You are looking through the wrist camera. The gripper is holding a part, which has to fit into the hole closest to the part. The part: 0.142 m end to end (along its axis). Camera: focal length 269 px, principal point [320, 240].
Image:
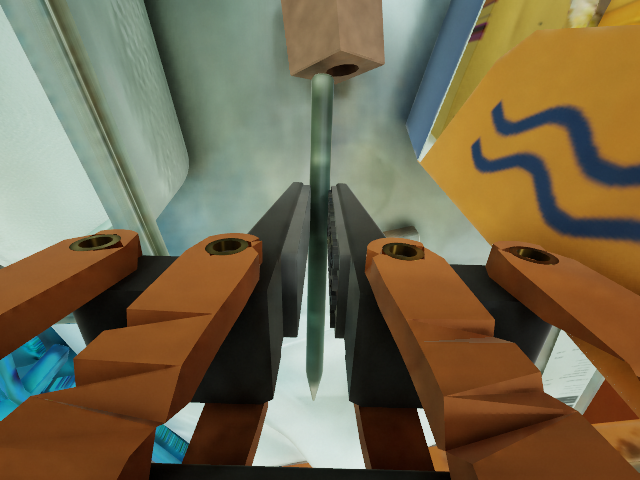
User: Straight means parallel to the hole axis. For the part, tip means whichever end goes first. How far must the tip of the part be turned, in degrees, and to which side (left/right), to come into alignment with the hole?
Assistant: 8 degrees, left

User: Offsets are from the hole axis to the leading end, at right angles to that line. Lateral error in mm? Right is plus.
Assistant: -7.5 mm

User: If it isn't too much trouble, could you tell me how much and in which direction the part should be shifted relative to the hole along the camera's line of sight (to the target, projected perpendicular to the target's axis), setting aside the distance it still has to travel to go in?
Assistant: 9.3 mm away from the camera

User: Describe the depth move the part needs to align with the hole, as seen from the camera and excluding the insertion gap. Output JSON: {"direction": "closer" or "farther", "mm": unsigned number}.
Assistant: {"direction": "farther", "mm": 9.3}

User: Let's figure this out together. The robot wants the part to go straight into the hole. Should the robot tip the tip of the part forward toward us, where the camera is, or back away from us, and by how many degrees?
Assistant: Forward toward us, 2 degrees.

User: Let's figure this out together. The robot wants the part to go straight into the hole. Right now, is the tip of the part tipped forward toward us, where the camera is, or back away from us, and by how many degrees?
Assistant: Back away from us, 2 degrees.

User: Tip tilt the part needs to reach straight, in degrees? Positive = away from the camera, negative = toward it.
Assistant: -2°
